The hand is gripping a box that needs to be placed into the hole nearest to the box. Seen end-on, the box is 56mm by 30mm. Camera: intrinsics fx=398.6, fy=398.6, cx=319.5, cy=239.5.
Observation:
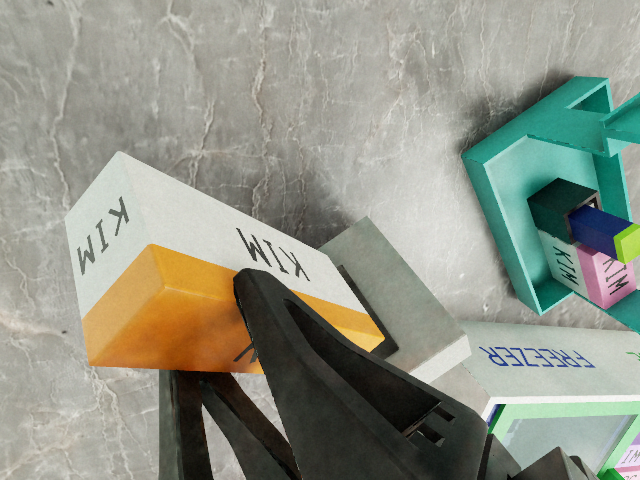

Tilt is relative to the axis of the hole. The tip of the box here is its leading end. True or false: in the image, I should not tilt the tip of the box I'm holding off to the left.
False

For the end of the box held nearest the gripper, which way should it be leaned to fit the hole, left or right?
right

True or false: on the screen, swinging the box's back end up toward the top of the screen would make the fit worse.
False

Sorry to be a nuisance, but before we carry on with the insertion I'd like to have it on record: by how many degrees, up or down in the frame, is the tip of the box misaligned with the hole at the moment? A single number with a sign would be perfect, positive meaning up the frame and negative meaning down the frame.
+11.0°

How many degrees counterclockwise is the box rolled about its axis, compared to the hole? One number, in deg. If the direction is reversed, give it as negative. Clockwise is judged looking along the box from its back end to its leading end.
0.6
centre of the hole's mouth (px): [341, 320]
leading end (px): [333, 312]
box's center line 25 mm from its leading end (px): [304, 304]
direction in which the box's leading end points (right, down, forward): [0.54, 0.29, 0.79]
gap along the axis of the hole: 12.3 mm
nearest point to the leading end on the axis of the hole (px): [333, 312]
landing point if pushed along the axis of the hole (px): [340, 321]
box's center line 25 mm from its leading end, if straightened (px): [314, 292]
